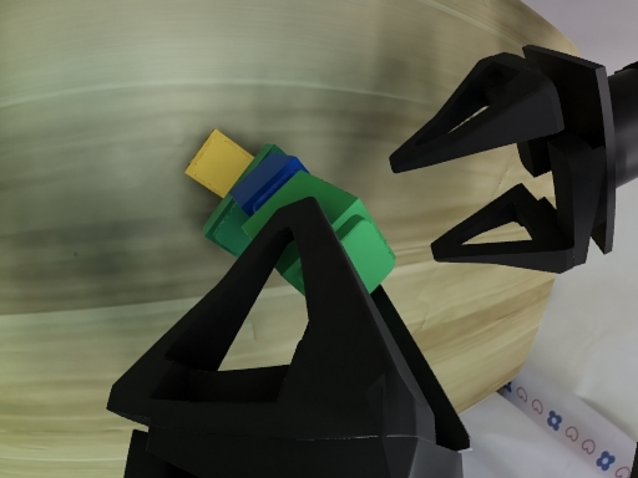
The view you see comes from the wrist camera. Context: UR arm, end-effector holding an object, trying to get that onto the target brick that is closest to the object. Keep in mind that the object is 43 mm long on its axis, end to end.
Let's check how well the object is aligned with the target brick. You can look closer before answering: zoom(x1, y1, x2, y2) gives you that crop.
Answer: zoom(200, 130, 370, 300)
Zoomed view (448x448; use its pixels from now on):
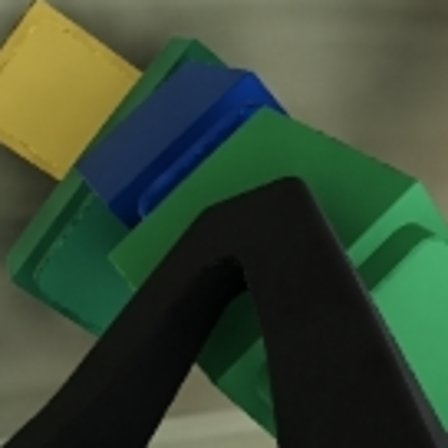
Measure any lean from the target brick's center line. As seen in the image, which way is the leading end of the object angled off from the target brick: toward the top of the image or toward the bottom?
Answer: top
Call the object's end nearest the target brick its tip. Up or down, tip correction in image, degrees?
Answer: Down 7°
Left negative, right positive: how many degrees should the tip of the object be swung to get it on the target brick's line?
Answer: 7°
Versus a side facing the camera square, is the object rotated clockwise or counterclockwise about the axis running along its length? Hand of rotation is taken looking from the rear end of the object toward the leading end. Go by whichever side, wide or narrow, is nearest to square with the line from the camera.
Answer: Clockwise
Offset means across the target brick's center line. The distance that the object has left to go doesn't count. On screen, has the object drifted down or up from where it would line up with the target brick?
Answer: Down
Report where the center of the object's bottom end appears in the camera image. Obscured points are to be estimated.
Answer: (244, 244)
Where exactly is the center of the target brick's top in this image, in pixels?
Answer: (250, 211)
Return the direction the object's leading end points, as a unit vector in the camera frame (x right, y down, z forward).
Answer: [-0.50, -0.40, 0.77]
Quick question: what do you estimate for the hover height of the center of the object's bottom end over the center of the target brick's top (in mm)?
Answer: 5.1 mm
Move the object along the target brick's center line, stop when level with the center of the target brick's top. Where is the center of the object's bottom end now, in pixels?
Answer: (234, 236)
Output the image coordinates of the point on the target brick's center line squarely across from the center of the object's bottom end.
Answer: (262, 218)
